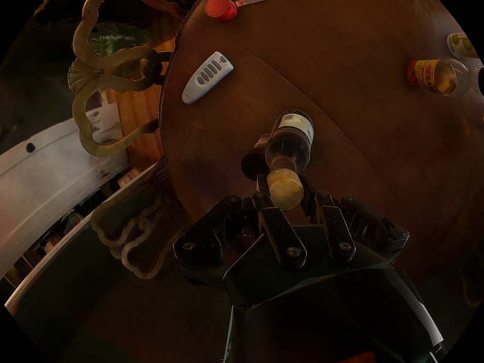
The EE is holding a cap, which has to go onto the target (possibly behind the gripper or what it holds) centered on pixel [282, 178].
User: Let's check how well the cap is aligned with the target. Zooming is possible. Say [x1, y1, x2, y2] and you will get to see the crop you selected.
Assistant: [240, 130, 340, 230]
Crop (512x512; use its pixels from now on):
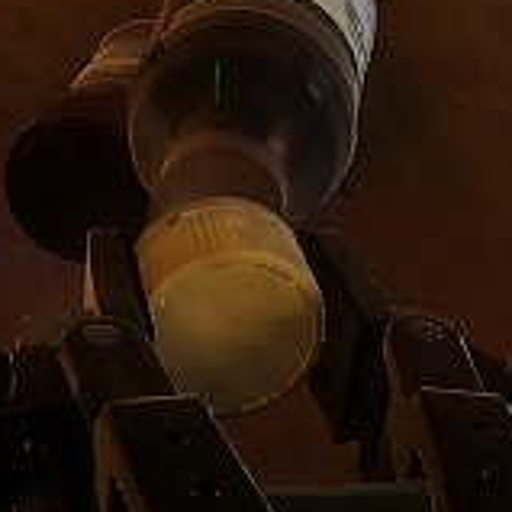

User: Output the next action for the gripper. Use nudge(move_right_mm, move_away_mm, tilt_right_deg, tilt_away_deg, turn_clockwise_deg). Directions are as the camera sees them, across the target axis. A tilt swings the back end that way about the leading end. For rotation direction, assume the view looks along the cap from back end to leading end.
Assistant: nudge(-1.4, -3.3, -15, 6, 0)
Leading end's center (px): (213, 282)
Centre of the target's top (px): (214, 249)
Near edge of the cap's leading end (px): (233, 196)
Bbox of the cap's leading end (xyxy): [122, 196, 303, 361]
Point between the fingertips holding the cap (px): (207, 276)
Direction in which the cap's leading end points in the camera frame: [0.04, -0.46, 0.89]
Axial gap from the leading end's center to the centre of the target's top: 5.7 mm
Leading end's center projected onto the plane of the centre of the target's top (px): (218, 266)
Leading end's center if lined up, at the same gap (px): (210, 265)
